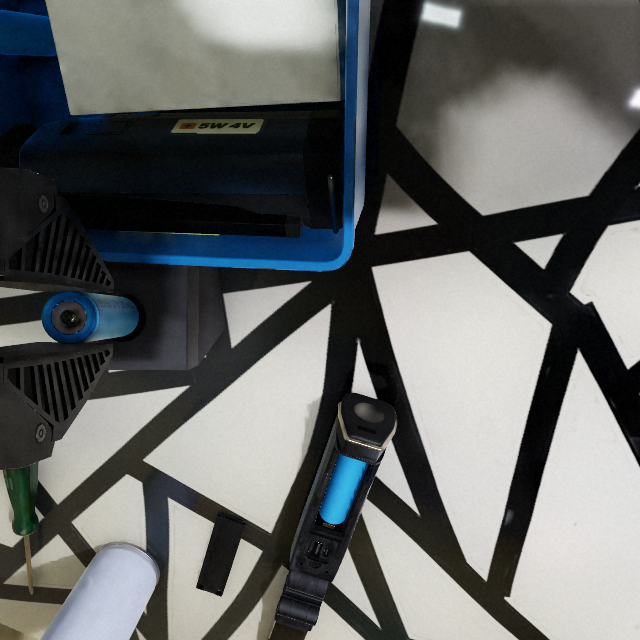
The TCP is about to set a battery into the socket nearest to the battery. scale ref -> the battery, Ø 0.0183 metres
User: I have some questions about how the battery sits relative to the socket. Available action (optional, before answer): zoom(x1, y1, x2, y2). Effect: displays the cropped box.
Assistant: zoom(30, 220, 210, 400)
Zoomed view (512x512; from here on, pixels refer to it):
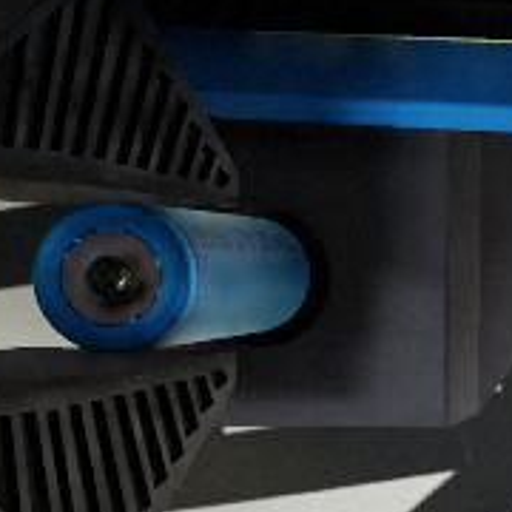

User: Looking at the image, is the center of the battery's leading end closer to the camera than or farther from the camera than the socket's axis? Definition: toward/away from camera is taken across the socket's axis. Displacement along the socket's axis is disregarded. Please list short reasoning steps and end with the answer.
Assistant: Leading end at (252, 275), socket at (259, 277)
Gap along the axis ≈ 15.6 mm
Pushed straight in, it lands at (282, 275)
Its miss has a component of 23.1 px closer to the camera
Scale that way ≈ 5.93 px/mm
Offset = 23.1 / 5.93 = 3.9 mm
Final answer: closer

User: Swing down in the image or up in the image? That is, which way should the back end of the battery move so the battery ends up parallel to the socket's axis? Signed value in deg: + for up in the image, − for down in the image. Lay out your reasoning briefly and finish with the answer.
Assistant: Leading end at (252, 275)
50 mm back along its center line: (154, 276)
If it were straight, that would be at (123, 275)
The difference has a component of 1.2 px down in the image
At about 7.74 px/mm, that's 1.2 / 7.74 = 0.2 mm
Its back end leans asin(0.2 / 50) = 0° that way
Final answer: 0

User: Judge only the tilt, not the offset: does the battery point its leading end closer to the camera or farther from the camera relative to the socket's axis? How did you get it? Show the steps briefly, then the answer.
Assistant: If it were straight, the battery would be seen about 18° from end-on
It's seen about 14° from end-on
Its back end leans 18 - 14 = 4° closer to the camera, so its leading end points farther from the camera
Final answer: farther

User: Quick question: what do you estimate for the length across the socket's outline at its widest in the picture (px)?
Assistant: 141 px

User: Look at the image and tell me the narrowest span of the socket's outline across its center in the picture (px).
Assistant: 139 px

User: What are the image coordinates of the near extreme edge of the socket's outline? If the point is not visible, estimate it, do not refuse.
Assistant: (329, 277)

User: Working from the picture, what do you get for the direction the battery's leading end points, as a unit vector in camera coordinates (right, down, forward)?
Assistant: [-0.10, -0.01, 0.99]

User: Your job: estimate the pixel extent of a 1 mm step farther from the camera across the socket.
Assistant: 5.9

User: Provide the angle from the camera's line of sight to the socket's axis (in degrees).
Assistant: 18°

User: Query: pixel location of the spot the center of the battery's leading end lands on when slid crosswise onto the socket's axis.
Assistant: (227, 277)
